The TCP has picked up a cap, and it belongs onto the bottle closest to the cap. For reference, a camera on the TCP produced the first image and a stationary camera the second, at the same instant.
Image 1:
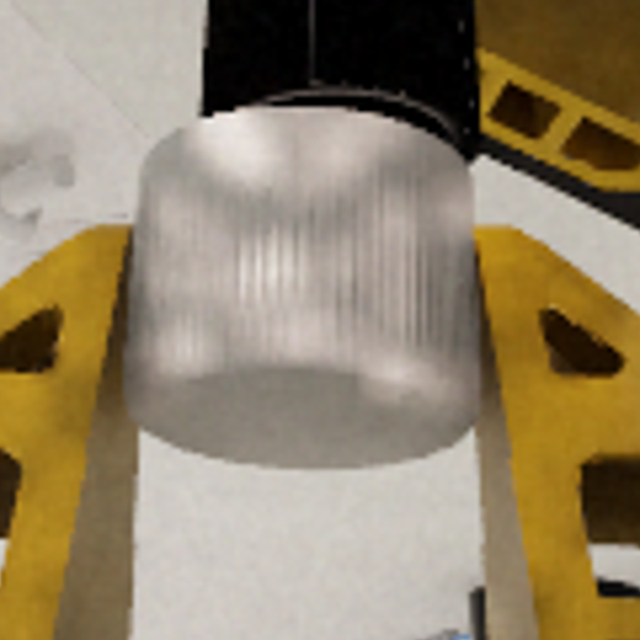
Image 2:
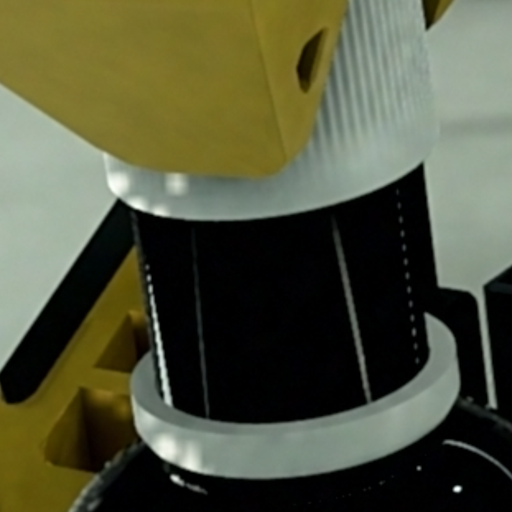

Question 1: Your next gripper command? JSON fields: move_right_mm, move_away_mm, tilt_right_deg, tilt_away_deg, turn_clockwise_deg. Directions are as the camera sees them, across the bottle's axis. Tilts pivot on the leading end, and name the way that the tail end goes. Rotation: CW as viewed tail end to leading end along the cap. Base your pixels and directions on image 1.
{"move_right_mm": 2.7, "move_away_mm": -2.3, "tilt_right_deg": 0, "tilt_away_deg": 1, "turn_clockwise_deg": 0}
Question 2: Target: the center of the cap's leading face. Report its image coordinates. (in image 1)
(305, 182)
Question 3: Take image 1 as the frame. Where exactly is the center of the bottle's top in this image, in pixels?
(339, 144)
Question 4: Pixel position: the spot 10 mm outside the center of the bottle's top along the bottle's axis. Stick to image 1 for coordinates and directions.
(338, 262)
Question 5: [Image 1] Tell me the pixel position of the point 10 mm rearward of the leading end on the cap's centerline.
(303, 300)
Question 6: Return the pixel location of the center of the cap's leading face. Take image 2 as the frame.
(273, 155)
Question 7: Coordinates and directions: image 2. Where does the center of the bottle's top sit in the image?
(265, 167)
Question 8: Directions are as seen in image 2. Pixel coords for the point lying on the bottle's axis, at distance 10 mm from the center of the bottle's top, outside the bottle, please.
(249, 55)
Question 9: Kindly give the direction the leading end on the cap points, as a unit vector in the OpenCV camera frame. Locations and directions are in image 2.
[0.17, 0.91, 0.38]
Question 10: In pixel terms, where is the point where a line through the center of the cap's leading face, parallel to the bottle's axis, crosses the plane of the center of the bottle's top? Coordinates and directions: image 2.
(276, 181)
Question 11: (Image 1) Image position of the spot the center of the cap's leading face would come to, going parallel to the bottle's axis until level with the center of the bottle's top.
(306, 155)
